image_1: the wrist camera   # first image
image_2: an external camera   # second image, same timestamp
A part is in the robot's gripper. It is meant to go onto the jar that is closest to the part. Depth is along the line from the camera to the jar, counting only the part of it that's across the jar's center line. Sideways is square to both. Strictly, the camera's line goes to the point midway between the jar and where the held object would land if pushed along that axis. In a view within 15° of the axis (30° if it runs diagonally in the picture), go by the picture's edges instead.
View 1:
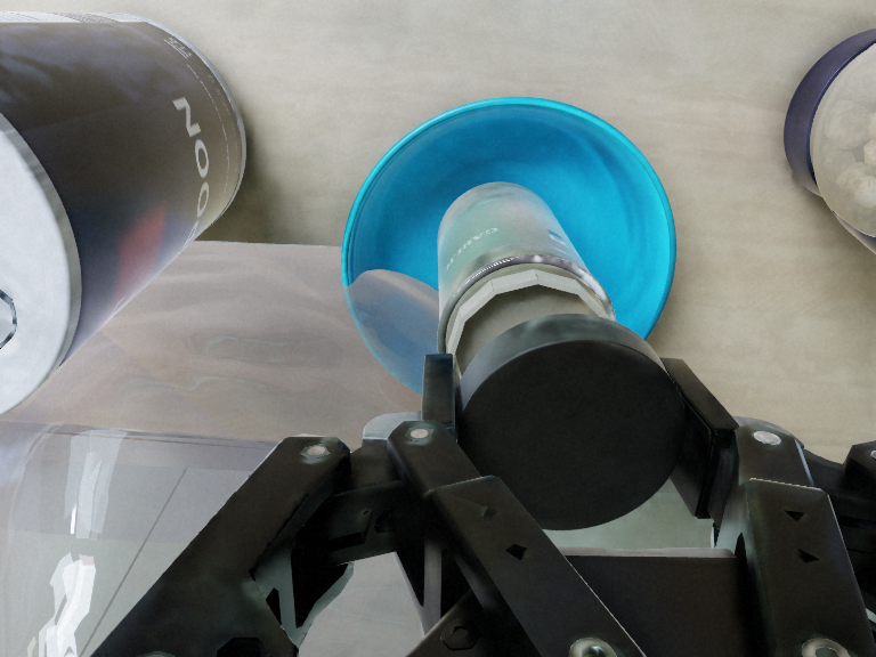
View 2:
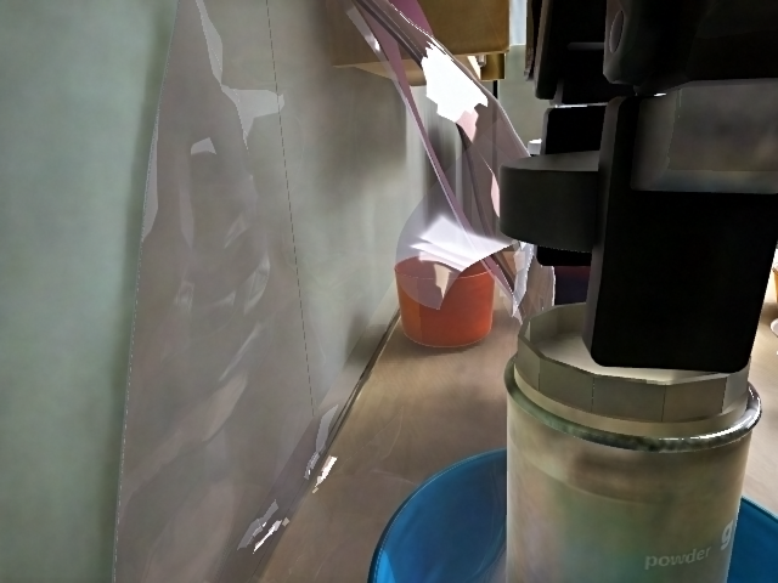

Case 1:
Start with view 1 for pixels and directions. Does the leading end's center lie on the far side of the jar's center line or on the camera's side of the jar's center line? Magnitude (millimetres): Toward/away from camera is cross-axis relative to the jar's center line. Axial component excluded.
far side, 2.4 mm

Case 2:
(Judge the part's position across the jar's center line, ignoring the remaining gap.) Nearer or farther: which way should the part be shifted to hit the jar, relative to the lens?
Nearer

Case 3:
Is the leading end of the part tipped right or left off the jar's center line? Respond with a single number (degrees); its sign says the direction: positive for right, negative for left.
0

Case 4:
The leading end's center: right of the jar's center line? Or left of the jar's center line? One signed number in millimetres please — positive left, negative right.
-2.7

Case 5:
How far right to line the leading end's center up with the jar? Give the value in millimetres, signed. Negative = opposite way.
-2.7
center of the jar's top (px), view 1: (532, 357)
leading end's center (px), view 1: (561, 411)
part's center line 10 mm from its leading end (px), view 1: (569, 436)
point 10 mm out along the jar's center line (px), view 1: (537, 376)
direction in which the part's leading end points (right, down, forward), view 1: [-0.01, -0.43, 0.90]
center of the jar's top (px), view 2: (624, 334)
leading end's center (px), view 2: (632, 223)
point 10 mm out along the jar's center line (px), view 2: (628, 289)
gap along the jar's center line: 24.3 mm
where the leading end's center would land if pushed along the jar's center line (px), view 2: (622, 341)
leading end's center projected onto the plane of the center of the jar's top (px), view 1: (544, 362)

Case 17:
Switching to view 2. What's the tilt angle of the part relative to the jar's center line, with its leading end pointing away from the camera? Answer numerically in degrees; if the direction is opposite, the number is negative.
0

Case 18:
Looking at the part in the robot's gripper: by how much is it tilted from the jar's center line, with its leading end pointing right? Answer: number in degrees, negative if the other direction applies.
0
